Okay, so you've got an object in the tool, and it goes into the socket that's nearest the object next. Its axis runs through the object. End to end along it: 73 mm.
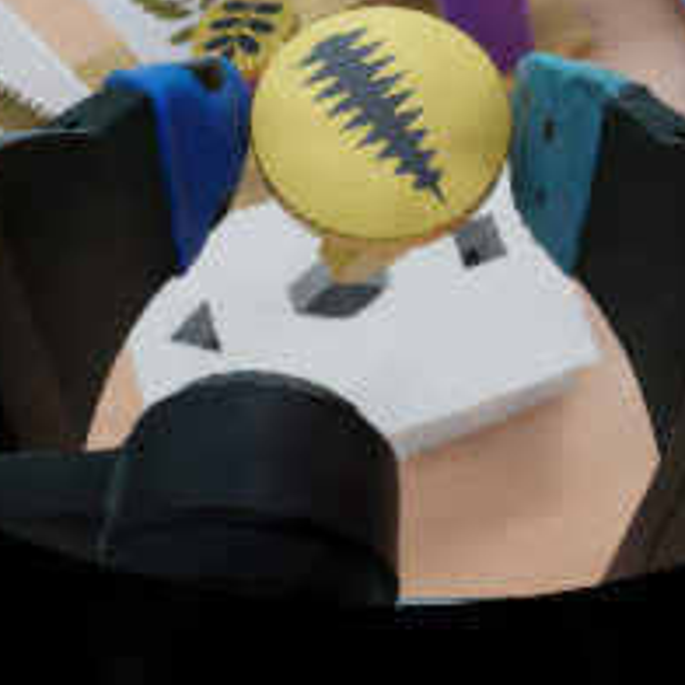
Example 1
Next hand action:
Move the object 10.7 mm to the left. Then guide it straight in.
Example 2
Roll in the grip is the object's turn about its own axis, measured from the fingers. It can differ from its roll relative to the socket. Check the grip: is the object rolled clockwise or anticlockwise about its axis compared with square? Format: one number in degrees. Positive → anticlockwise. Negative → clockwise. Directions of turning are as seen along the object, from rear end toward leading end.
33
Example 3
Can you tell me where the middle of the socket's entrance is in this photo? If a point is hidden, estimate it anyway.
[339, 285]
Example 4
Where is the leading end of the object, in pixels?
[379, 252]
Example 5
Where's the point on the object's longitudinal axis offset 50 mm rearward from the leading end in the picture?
[380, 172]
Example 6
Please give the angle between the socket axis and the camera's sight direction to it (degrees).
14°
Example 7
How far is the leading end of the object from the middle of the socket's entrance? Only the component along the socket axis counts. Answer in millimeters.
Can't tell exactly from nearly end-on: probably 17 to 40 mm. A look from the side would help.
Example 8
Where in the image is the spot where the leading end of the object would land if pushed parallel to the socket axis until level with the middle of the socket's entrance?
[377, 287]
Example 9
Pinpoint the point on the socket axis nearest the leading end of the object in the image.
[334, 250]
